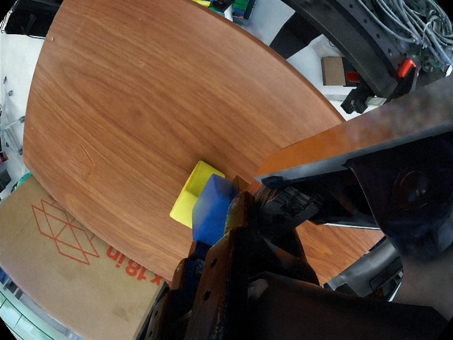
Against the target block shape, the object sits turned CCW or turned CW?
CCW

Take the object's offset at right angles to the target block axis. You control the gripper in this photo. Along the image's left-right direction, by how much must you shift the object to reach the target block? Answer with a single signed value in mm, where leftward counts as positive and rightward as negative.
+17 mm

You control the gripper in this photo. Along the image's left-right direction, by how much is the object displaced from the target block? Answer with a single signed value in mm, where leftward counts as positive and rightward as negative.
-17 mm

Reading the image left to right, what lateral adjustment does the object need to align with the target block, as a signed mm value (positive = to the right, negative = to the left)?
-17 mm

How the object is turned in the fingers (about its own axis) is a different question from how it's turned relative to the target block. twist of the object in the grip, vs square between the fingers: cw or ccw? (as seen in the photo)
ccw

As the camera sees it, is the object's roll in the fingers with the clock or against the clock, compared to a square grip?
against the clock

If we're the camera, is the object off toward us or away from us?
toward us

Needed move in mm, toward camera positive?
-20 mm

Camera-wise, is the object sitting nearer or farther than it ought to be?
nearer

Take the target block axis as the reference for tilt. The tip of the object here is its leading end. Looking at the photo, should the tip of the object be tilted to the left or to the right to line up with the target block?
To the right.

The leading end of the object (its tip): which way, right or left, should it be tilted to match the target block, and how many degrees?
Right, 12°

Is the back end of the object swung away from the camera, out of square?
No

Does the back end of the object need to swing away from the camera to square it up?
Yes
